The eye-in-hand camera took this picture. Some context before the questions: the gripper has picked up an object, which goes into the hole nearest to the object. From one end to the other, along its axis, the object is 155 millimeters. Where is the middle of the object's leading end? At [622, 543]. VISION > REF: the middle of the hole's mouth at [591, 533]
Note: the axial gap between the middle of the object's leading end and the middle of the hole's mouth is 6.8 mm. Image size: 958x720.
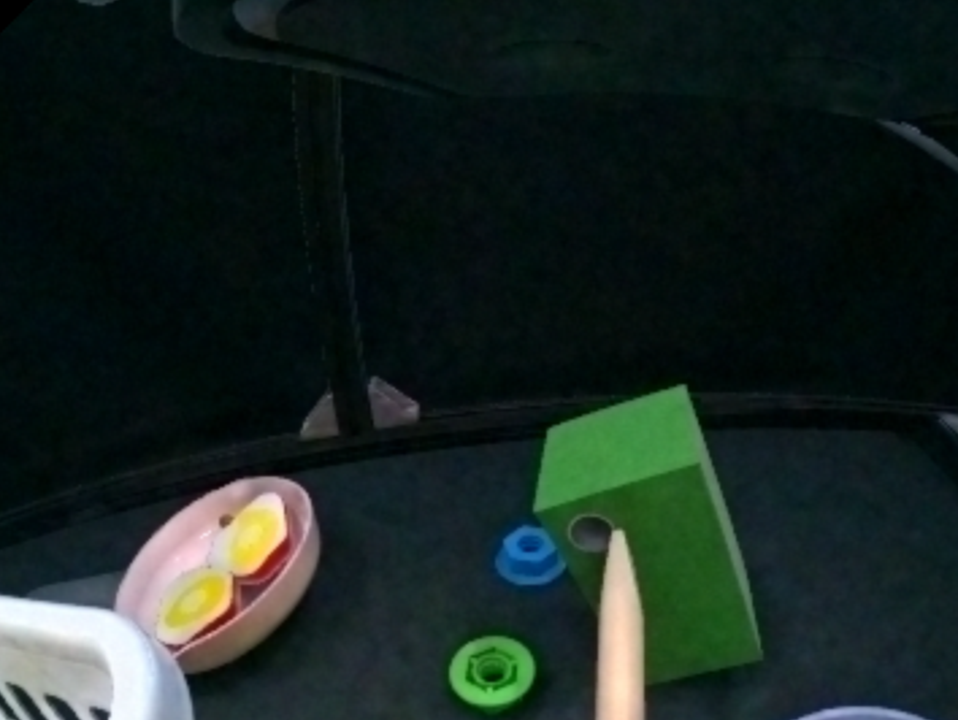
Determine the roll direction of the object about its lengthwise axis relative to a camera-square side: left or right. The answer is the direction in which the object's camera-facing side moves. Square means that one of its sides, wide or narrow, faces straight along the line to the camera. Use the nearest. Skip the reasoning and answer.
left
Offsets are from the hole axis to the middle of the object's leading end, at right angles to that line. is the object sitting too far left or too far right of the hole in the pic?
too far right
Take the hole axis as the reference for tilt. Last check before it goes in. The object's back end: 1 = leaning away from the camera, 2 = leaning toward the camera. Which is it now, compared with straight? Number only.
1
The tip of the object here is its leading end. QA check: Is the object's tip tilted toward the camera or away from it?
The tip is tilted 5° toward the camera.
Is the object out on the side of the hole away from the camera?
No
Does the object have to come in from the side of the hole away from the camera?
No
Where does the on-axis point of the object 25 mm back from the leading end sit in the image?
[621, 608]
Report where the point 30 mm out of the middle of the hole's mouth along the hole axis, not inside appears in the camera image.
[588, 602]
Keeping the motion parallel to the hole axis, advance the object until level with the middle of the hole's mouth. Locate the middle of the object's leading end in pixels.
[622, 529]
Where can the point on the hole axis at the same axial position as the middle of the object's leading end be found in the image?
[591, 547]
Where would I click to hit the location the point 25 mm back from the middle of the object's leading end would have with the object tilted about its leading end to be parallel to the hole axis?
[622, 602]
